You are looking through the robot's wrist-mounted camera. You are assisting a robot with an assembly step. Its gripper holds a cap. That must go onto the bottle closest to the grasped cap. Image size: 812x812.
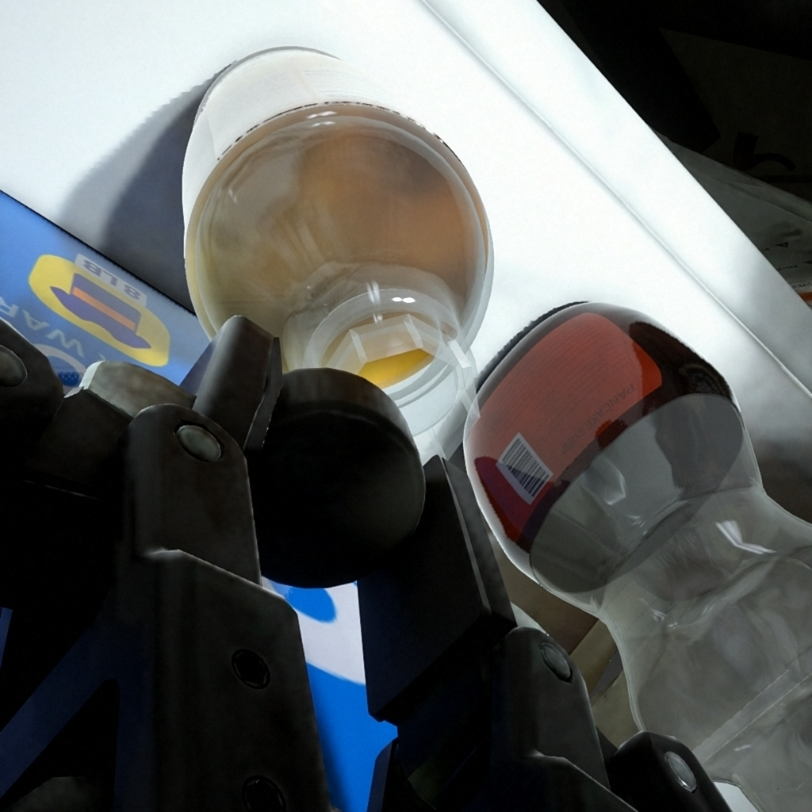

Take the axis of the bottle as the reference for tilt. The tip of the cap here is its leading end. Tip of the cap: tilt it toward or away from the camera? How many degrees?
Toward, 7°

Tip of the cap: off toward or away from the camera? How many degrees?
Away, 7°

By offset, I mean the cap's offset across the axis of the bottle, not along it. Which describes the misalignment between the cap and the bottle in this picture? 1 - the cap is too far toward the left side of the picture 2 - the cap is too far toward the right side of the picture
1

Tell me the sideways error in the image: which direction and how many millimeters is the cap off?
Left, 15.4 mm

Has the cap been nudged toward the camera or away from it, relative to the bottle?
Away from it

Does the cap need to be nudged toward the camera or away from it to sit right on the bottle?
Toward it

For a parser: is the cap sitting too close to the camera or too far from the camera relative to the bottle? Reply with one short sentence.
It is too far from the camera.
